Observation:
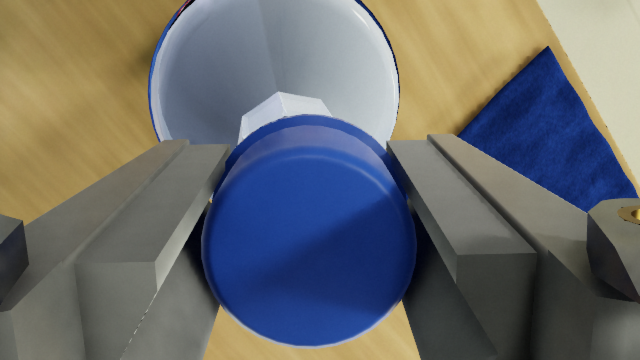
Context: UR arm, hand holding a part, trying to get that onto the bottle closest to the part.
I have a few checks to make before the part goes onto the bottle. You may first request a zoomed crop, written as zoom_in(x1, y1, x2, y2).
zoom_in(110, 40, 410, 340)
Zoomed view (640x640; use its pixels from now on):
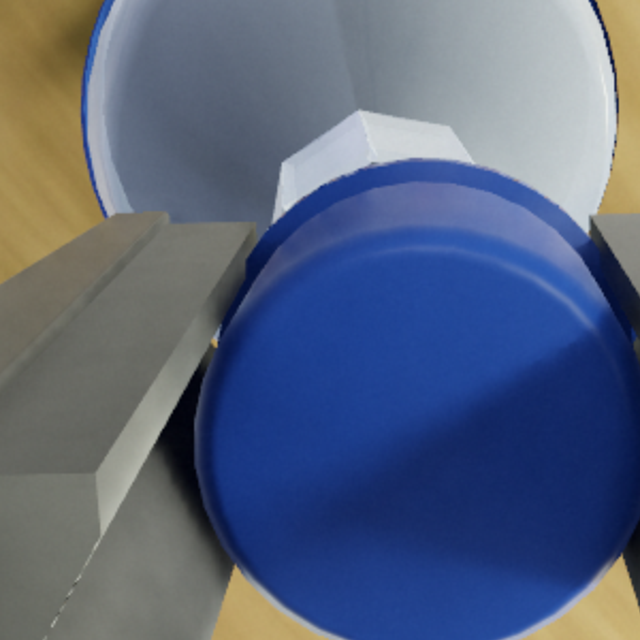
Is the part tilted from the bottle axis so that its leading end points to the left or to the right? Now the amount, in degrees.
right, 5°
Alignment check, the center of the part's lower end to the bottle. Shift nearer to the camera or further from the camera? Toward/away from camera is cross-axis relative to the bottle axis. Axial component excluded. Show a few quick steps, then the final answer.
Leading end at (426,361), bottle at (396,275)
Gap along the axis ≈ 29.9 mm
Pushed straight on, it lands at (395,254)
Its miss has a component of 20.4 px nearer to the camera
Scale that way ≈ 9.07 px/mm
Offset = 20.4 / 9.07 = 2.2 mm
Answer: further
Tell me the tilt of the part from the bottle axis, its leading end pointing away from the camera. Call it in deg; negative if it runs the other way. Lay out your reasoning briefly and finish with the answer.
If it were straight, the part would be seen about 23° from end-on
It's seen about 16° from end-on
Its rear end leans 23 - 16 = 7° nearer to the camera, so its leading end points further from the camera
Answer: 7
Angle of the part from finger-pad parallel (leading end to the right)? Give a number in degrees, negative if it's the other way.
0
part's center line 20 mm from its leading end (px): (424,445)
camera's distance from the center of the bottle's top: 13.7 cm
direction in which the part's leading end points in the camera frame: [-0.01, -0.24, 0.97]
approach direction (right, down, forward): [-0.12, -0.33, 0.94]
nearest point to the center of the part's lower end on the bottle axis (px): (427,387)
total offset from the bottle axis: 2.3 mm
